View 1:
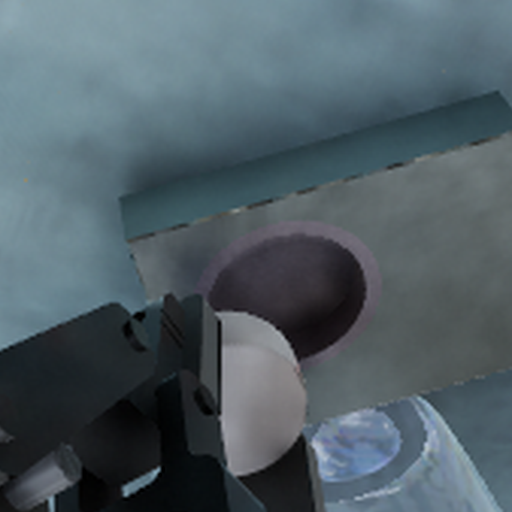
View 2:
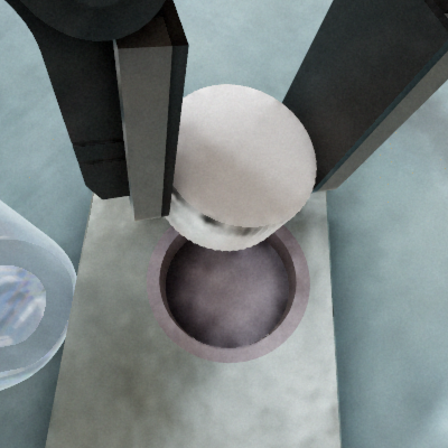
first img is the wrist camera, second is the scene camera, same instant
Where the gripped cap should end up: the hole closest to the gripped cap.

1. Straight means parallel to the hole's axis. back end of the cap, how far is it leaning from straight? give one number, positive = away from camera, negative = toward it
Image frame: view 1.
-15°

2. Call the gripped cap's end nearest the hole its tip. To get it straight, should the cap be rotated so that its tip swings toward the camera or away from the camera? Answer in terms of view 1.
Toward the camera

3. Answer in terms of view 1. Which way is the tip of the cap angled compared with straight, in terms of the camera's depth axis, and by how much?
Away from the camera, 15°

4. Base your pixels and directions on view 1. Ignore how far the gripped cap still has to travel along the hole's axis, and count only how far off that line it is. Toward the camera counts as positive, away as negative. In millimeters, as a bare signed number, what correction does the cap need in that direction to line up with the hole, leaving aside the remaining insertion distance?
2.2

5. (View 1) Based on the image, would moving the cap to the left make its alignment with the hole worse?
Yes
